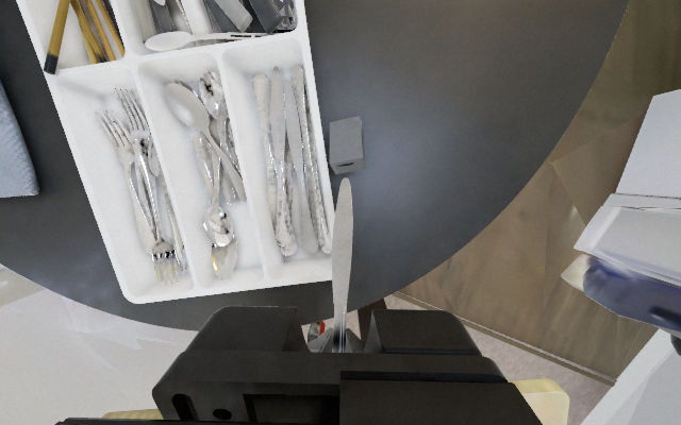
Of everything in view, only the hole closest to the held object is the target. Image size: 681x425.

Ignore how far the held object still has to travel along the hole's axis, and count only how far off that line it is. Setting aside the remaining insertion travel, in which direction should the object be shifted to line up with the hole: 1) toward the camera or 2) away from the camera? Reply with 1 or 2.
2
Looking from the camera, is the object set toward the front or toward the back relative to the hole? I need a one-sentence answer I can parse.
It is set toward the front.
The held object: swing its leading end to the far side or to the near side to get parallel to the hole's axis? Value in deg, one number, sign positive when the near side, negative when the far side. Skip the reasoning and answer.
0
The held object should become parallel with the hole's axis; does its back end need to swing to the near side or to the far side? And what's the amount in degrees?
0°
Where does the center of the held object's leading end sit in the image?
(345, 177)
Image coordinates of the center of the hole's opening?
(345, 165)
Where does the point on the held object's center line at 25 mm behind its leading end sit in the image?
(344, 201)
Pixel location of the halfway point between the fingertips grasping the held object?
(338, 333)
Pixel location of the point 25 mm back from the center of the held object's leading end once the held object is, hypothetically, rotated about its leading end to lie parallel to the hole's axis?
(346, 201)
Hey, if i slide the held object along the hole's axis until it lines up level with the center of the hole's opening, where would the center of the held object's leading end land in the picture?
(345, 161)
